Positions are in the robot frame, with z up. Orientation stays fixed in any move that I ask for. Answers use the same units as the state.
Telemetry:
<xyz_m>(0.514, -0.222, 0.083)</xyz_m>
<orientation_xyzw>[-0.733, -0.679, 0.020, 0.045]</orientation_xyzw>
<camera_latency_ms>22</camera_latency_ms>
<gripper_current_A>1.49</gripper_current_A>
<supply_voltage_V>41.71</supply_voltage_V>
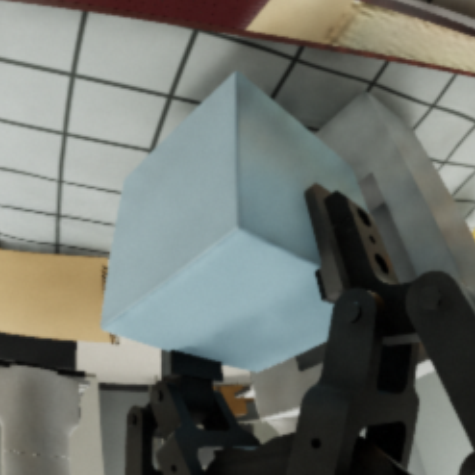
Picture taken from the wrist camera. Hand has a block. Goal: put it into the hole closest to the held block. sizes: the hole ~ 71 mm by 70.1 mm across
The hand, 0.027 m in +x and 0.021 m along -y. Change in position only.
(0.027, -0.021, 0.000)
